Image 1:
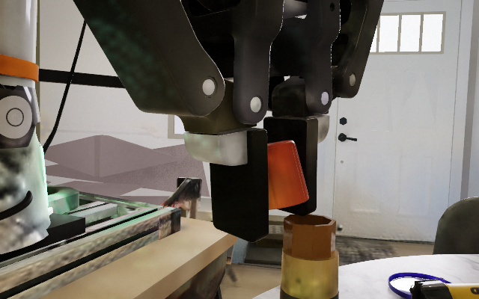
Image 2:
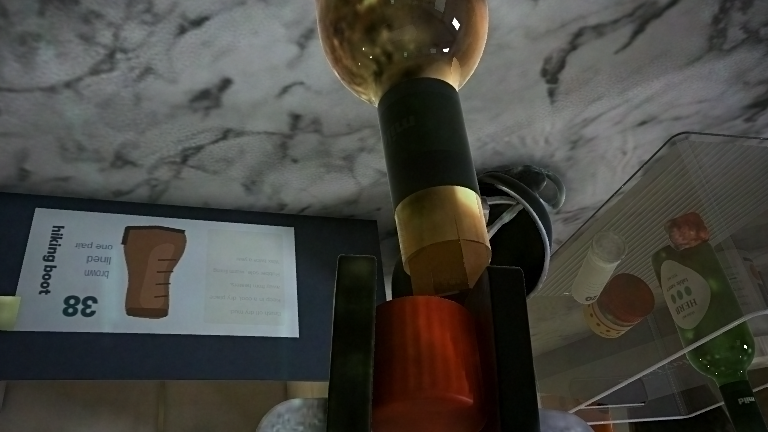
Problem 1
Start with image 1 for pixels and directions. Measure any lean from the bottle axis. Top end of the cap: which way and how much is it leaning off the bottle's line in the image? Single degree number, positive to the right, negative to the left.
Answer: -11°

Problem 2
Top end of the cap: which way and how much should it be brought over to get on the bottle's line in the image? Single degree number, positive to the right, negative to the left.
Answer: 11°

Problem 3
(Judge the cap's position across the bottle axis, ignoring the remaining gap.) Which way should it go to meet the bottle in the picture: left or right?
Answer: Right

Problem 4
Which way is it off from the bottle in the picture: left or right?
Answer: Left

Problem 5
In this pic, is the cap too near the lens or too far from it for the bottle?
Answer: Too near
